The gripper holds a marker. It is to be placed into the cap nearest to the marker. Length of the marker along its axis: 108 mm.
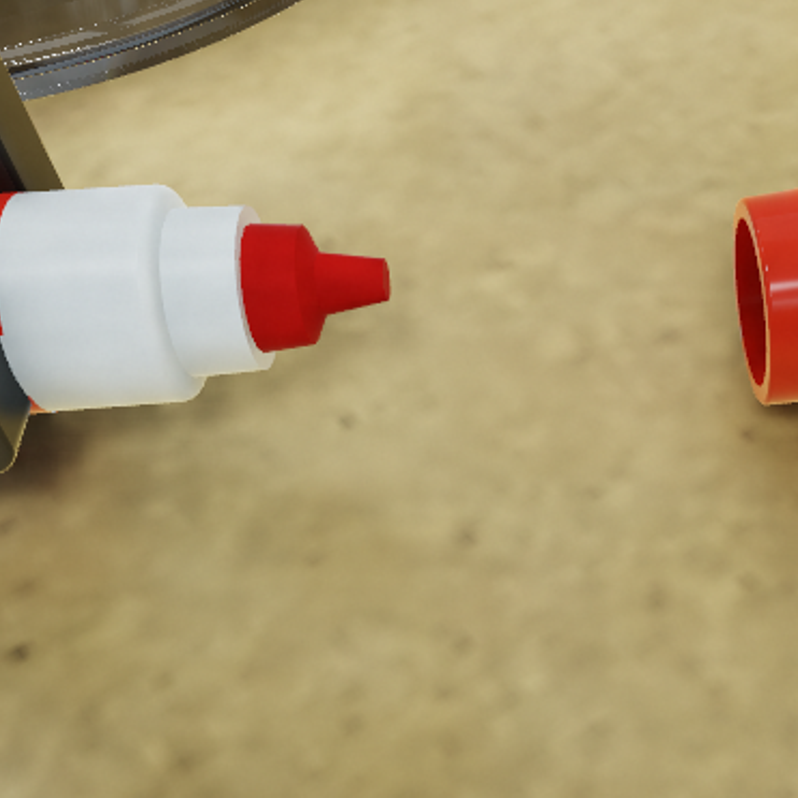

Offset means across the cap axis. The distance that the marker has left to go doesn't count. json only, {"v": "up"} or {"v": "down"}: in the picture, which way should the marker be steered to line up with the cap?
{"v": "down"}
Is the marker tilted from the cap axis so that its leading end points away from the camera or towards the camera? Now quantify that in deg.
Towards, 6 deg
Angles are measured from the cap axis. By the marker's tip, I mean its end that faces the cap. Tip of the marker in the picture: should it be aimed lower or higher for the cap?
higher
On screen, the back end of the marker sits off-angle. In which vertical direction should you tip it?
Down
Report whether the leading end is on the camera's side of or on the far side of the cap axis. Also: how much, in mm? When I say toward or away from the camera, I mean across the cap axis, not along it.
Camera's side, 3.8 mm
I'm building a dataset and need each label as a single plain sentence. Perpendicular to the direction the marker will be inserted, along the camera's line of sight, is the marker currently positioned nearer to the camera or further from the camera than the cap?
It is positioned nearer to the camera.
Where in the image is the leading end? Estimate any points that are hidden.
(386, 279)
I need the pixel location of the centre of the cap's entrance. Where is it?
(750, 303)
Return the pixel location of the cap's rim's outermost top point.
(741, 217)
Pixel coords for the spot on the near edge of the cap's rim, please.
(764, 303)
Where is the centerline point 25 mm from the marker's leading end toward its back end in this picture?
(65, 302)
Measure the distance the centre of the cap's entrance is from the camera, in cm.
13.4 cm
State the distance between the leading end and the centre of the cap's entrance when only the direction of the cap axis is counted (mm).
28.2 mm
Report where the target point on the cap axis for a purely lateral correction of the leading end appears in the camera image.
(400, 349)
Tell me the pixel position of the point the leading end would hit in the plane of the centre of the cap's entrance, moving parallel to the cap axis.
(750, 231)
